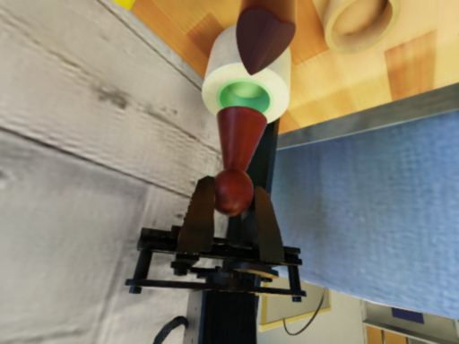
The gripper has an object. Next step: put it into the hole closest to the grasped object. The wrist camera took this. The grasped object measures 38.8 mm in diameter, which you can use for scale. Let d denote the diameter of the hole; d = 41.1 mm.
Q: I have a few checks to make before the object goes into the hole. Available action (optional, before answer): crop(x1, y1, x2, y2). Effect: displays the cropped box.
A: crop(130, 20, 330, 220)
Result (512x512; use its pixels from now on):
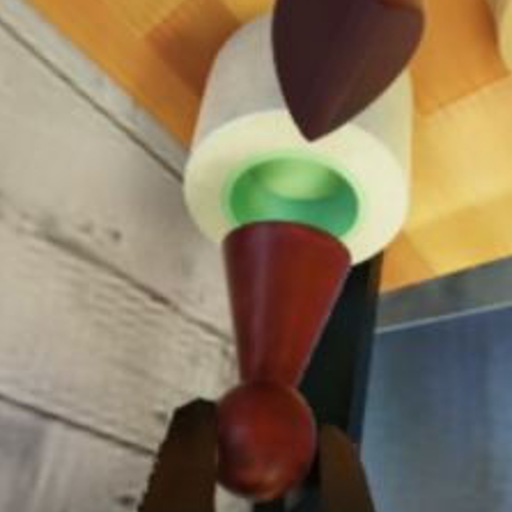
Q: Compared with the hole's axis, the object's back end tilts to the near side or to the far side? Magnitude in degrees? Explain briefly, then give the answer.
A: Leading end at (286, 254)
50 mm back along its center line: (262, 419)
If it were straight, that would be at (264, 411)
The difference has a component of 10.0 px to the far side
At about 1.22 px/mm, that's 10.0 / 1.22 = 8.2 mm
Its back end leans asin(8.2 / 50) = 9° that way, so its leading end points to the near side
Final answer: 9° to the far side
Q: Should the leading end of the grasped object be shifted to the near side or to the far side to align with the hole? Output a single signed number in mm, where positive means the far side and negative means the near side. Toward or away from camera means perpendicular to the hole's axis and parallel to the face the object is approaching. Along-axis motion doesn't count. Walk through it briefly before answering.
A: Leading end at (286, 254), hole at (293, 208)
Gap along the axis ≈ 21.2 mm
Pushed straight in, it lands at (294, 199)
Its miss has a component of 9.6 px to the near side
Scale that way ≈ 2.26 px/mm
Offset = 9.6 / 2.26 = 4.2 mm
Final answer: +4.2
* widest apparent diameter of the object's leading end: 132 px
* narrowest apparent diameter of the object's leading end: 63 px
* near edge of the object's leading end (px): (291, 219)
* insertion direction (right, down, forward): [0.14, -0.92, 0.37]
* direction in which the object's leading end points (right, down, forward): [0.14, -0.97, 0.22]
